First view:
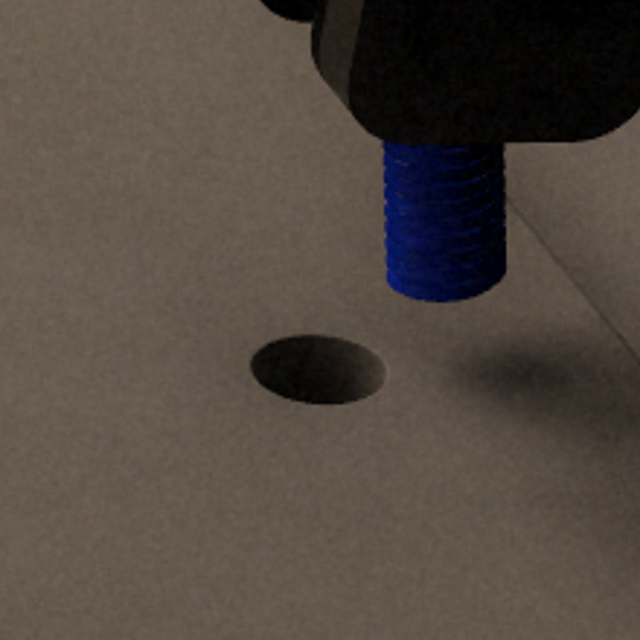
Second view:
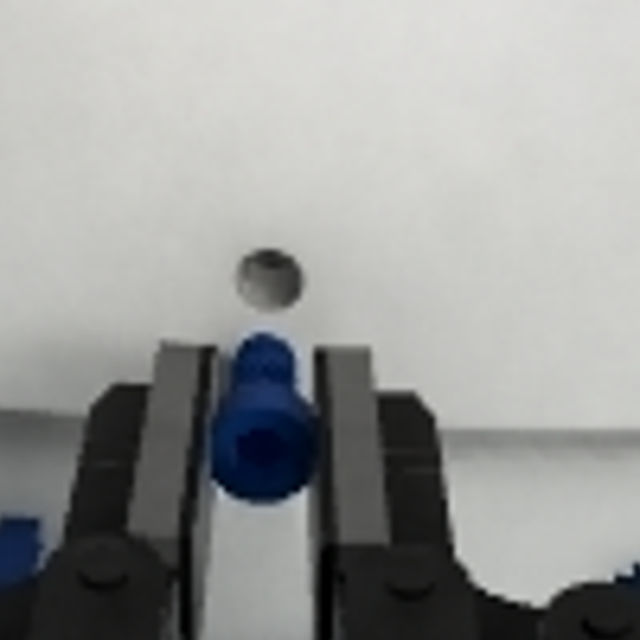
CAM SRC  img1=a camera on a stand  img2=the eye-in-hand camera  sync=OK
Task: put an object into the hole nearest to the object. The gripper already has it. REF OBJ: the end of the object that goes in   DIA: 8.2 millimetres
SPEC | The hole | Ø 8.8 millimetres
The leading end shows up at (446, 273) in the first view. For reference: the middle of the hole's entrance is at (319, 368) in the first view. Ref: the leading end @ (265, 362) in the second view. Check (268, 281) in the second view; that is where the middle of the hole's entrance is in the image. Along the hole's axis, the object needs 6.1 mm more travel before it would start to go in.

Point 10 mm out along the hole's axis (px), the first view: (329, 239)
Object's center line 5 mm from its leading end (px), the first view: (444, 208)
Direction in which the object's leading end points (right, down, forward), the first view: [0.01, 0.87, 0.48]
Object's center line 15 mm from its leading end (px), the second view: (263, 410)
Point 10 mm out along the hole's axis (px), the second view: (265, 315)
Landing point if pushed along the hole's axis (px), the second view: (267, 340)
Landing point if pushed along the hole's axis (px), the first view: (439, 351)

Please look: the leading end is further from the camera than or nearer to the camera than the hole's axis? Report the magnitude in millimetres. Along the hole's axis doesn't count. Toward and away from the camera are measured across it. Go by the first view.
3.6 mm further

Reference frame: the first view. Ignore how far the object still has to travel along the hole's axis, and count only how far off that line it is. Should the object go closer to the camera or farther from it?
Closer

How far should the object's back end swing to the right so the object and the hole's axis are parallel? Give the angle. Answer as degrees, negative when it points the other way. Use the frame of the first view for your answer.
+5

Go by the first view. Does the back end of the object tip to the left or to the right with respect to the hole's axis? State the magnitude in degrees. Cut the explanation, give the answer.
5 degrees left

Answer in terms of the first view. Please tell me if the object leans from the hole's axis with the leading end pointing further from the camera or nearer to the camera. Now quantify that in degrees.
1 degree further
